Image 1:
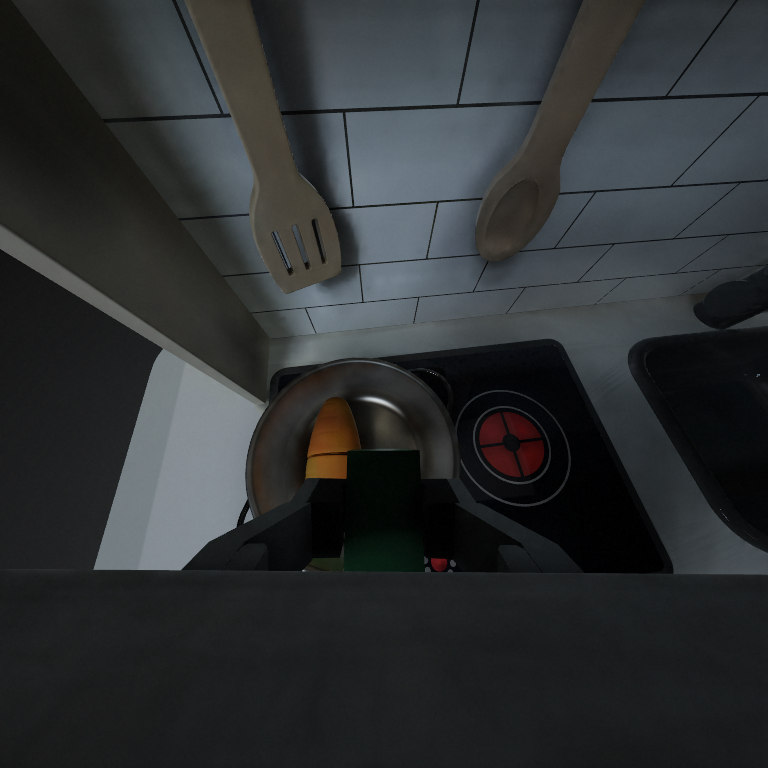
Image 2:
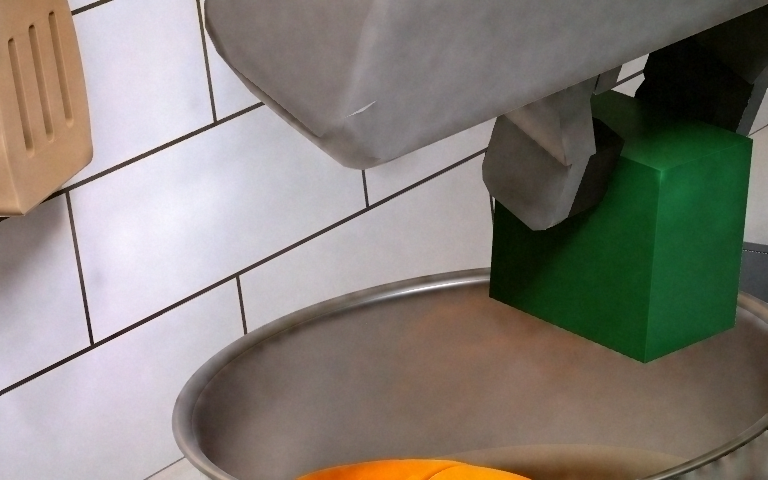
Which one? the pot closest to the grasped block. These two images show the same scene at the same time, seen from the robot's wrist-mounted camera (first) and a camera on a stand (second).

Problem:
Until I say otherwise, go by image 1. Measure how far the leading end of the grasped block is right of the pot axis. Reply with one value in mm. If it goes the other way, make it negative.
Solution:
+13.9
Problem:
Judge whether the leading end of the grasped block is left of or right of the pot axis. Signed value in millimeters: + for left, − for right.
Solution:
-13.9
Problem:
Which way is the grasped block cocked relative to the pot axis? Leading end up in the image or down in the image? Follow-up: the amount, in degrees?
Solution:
up, 8.3 degrees
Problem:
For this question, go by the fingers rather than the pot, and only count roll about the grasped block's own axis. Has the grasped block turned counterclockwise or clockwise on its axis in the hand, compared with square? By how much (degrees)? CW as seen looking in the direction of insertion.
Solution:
counterclockwise, 0.6 degrees
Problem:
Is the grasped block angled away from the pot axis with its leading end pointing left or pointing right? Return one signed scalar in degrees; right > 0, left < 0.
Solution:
-4.6
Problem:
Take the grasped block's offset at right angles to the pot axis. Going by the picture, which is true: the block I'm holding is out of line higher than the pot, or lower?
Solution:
lower
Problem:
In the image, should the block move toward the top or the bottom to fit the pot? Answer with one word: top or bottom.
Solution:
top
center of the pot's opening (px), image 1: [354, 449]
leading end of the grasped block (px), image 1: [377, 490]
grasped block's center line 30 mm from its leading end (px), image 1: [382, 505]
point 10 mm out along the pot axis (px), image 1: [352, 447]
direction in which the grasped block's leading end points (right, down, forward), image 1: [-0.09, 0.25, 0.96]
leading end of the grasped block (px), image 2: [610, 312]
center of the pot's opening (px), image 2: [487, 376]
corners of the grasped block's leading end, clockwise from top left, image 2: [488, 297], [579, 263], [735, 327], [644, 364]
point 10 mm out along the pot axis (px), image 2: [482, 327]
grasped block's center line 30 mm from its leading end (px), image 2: [622, 161]
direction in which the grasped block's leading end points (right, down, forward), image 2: [-0.04, 0.92, 0.38]
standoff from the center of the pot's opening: 12.4 mm
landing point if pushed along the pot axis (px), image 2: [616, 373]
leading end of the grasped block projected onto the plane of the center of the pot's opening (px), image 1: [378, 489]
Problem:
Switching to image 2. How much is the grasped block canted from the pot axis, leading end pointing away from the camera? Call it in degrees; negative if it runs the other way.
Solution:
+2.7
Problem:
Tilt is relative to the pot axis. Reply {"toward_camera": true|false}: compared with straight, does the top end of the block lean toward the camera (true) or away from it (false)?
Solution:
{"toward_camera": true}
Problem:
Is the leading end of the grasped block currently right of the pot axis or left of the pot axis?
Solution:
right
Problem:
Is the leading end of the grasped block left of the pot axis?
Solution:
no
